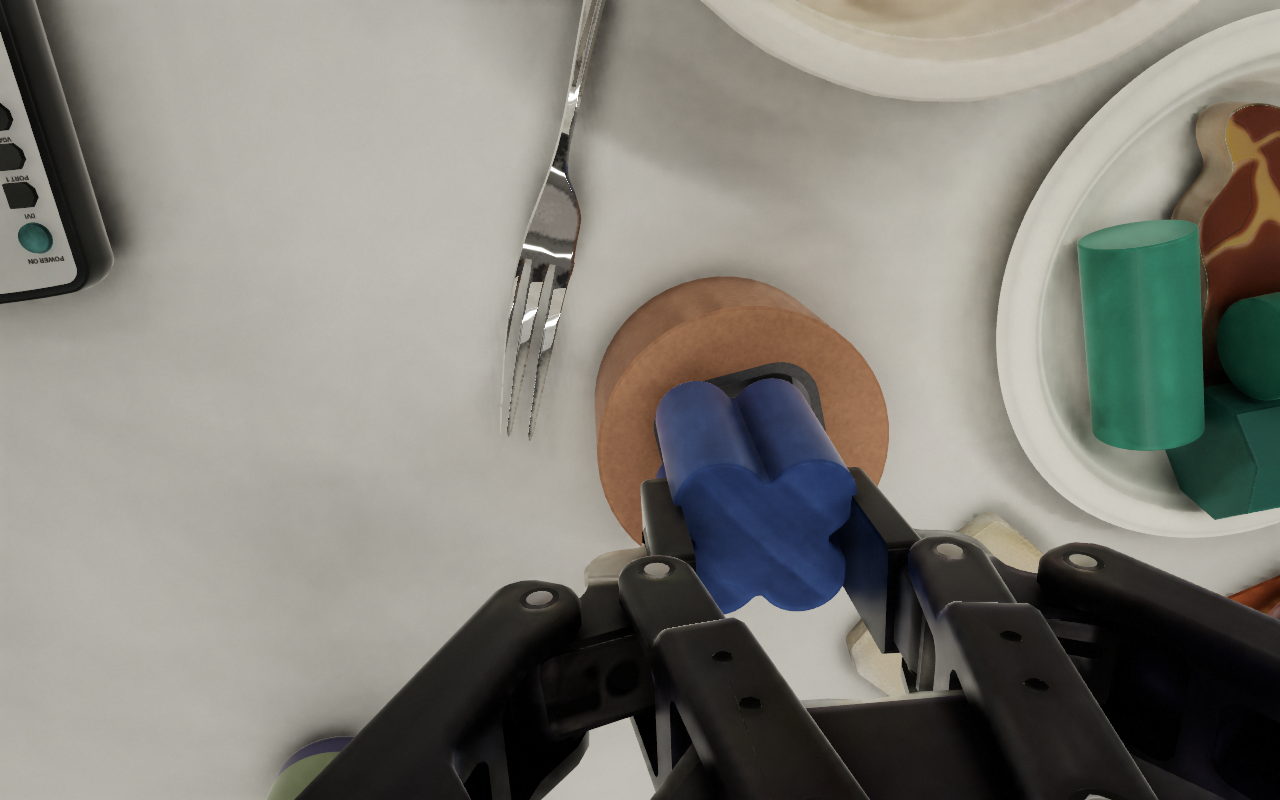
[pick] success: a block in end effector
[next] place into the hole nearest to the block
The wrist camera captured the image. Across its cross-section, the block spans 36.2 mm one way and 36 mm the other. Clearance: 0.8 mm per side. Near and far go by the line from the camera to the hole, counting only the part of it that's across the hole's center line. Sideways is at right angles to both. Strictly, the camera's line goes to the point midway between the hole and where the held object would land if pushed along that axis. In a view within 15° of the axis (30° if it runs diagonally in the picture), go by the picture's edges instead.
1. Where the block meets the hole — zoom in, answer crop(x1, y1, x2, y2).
crop(540, 290, 950, 700)
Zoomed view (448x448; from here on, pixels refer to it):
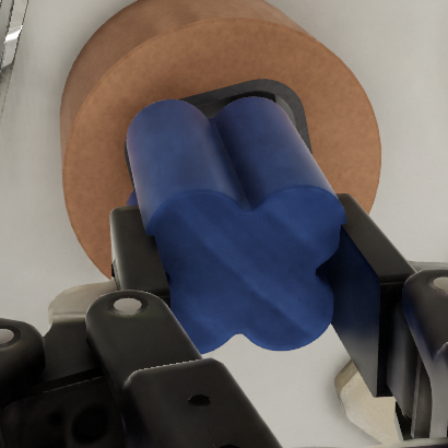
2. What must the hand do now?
Swing the block's tail end 3° to the right and 6° toward the viewer, pivoting on its leading end. Twist it 14° anticlockwise, as seen from its tail end. Move the block 3.1 mm to the right and 7.9 mm away from the viewer. Then push it straight in.
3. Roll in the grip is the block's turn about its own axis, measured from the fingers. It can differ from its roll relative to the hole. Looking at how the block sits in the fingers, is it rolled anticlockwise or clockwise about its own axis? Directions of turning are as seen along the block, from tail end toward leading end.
clockwise
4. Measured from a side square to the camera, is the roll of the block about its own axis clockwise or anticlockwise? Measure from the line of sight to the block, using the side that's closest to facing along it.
clockwise
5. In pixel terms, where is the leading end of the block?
(206, 171)
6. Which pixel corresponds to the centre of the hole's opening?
(224, 176)
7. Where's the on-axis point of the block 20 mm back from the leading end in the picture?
(224, 219)
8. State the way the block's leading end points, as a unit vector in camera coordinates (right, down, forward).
[-0.08, -0.43, 0.90]
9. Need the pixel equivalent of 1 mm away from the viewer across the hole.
3.9
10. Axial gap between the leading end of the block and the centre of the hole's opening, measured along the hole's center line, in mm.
10.6 mm
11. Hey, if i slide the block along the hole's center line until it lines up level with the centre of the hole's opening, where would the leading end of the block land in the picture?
(198, 154)
